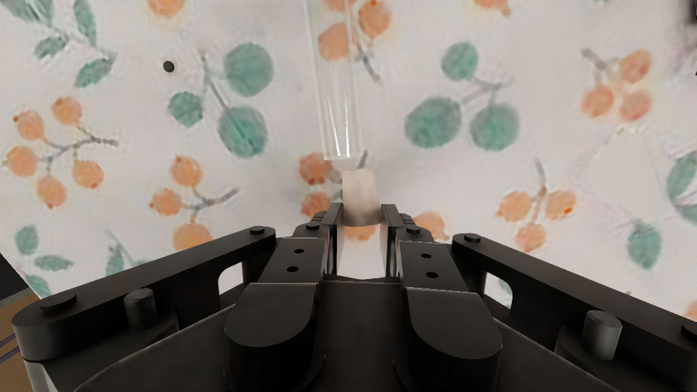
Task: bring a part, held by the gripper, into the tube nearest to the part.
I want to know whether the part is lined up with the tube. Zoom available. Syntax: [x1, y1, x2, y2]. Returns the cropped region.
[330, 130, 440, 240]
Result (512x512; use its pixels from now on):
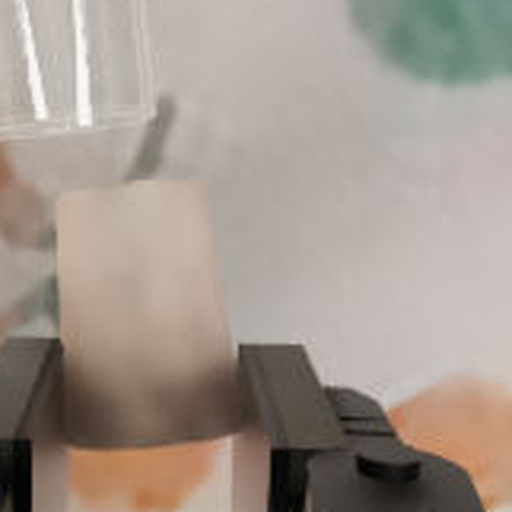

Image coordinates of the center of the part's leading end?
(129, 188)

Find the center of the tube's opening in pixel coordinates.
(63, 127)

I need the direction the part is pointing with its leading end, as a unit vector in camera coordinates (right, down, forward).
[-0.10, -1.00, -0.01]

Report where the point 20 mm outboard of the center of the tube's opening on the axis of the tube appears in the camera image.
(85, 309)

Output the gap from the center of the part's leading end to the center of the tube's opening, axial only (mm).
7.3 mm

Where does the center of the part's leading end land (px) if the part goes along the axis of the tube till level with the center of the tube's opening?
(122, 120)

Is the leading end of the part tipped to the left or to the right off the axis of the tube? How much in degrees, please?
Right, 1°

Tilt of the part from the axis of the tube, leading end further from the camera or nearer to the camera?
Further

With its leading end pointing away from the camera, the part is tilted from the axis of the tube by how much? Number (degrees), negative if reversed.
12

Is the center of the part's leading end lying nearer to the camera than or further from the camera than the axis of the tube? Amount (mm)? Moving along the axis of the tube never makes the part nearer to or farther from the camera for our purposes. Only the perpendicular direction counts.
Hard to tell from this view: somewhere between 9.0 mm nearer and 10.0 mm further. A closer look or another angle would help.
